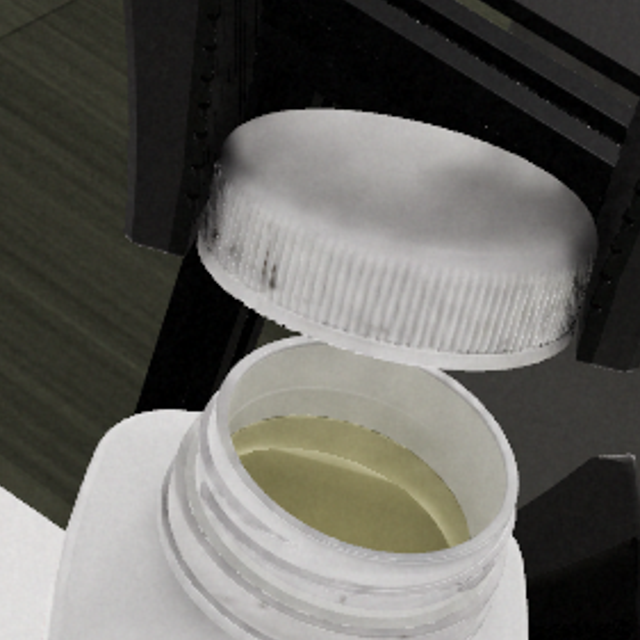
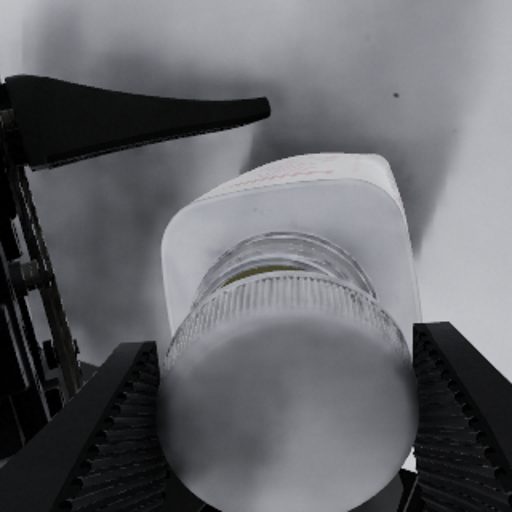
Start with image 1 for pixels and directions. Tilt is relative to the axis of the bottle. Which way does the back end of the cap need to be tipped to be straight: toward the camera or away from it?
The back end needs to be tipped toward the camera.
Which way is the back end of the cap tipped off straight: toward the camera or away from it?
The back end is tipped away from the camera.
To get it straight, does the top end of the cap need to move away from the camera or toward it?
Toward
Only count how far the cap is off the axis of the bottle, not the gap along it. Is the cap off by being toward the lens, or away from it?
Toward the lens, 2.5 mm.
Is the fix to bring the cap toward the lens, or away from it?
Away from the lens, 2.5 mm.
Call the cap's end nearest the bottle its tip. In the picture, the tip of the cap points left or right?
right
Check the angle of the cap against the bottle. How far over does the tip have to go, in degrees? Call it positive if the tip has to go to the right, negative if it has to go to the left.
-7.4°
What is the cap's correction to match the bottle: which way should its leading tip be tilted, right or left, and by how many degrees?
Left, 7.4 degrees
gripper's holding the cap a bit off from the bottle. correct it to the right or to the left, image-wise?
to the right
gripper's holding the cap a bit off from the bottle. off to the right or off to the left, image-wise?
to the left
